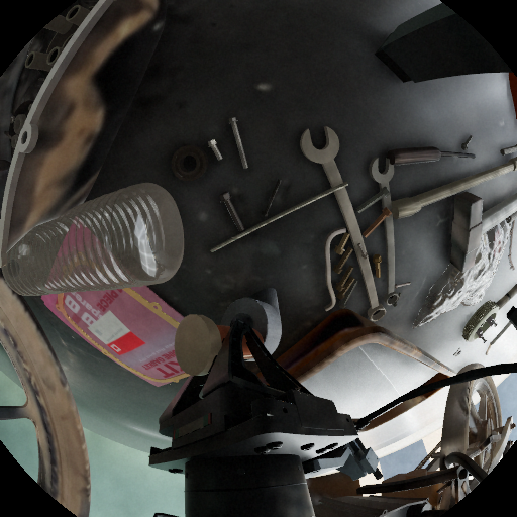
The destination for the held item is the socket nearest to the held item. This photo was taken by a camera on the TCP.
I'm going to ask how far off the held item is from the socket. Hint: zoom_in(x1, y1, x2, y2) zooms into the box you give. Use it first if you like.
zoom_in(150, 260, 320, 430)
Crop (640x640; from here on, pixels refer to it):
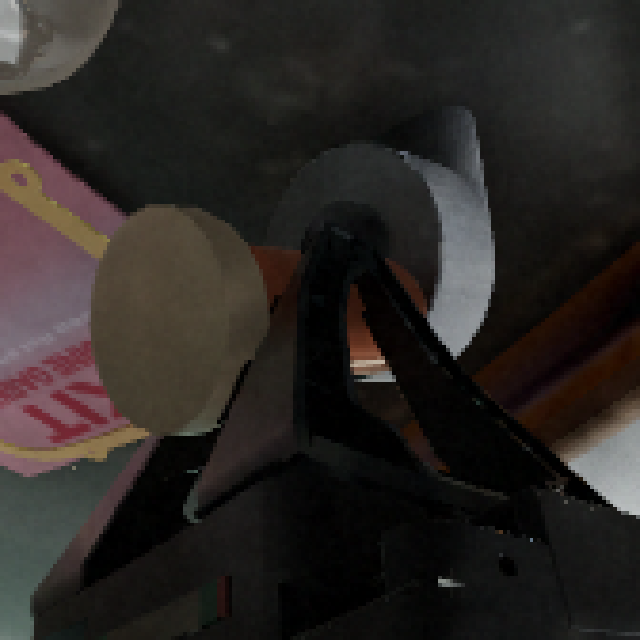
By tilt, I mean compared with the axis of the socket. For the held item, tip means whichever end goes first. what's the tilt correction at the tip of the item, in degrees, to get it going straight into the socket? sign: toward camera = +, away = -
+3°
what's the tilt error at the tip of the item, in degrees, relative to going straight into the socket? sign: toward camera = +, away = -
-3°
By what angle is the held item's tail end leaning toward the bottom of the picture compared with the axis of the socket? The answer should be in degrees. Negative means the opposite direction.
4
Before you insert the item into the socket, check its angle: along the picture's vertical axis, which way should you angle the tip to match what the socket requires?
Down
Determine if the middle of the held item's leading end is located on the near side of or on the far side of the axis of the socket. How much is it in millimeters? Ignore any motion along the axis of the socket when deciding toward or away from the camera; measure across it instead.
Near side, 17.8 mm
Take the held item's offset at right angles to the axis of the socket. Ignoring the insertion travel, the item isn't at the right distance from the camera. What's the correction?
Move it farther from the camera.
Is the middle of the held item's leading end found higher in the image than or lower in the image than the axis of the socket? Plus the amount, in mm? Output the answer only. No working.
Lower, 11.6 mm
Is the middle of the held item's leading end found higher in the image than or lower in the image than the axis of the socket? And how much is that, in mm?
Lower, 11.6 mm
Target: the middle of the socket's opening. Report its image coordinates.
(342, 260)
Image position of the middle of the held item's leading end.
(381, 315)
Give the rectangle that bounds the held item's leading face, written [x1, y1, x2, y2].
[339, 260, 428, 370]
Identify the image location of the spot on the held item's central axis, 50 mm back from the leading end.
(205, 311)
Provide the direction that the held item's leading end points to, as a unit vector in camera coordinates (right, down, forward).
[0.59, 0.30, 0.75]
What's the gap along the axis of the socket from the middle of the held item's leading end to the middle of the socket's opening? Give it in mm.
3.7 mm
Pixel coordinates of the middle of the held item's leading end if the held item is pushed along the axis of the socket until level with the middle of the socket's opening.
(392, 316)
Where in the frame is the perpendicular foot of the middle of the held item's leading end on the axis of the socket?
(331, 258)
